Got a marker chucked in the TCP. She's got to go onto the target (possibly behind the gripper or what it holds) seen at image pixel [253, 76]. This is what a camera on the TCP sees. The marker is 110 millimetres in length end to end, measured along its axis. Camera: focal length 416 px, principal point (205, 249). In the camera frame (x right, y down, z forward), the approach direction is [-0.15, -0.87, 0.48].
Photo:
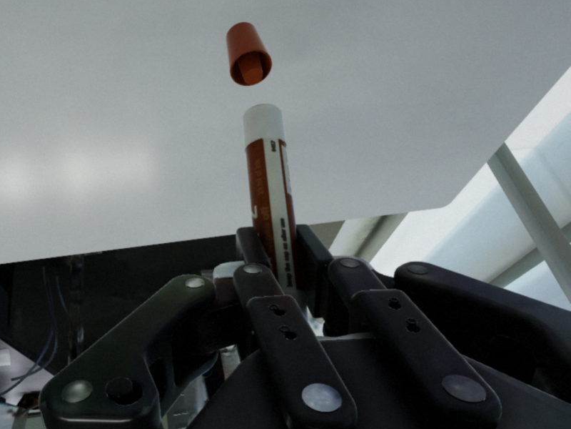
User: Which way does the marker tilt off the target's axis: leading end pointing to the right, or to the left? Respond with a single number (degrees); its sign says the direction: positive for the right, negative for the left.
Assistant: +9
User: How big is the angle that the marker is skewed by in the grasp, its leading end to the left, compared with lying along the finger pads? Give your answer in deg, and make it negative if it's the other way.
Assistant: -2
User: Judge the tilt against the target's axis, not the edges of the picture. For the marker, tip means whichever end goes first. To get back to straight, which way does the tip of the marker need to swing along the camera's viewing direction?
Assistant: Away from the camera
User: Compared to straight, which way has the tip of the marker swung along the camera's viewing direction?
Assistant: Toward the camera
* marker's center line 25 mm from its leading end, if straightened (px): (274, 159)
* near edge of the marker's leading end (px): (257, 103)
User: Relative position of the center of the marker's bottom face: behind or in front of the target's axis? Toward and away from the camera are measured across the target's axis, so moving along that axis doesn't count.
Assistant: behind
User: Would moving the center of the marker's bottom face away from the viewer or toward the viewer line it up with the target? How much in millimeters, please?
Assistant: toward, 7.8 mm
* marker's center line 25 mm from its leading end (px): (267, 166)
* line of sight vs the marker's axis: 54°
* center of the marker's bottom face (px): (262, 115)
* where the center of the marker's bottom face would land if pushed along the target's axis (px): (254, 91)
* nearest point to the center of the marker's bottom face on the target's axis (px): (261, 102)
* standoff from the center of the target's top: 15.8 mm
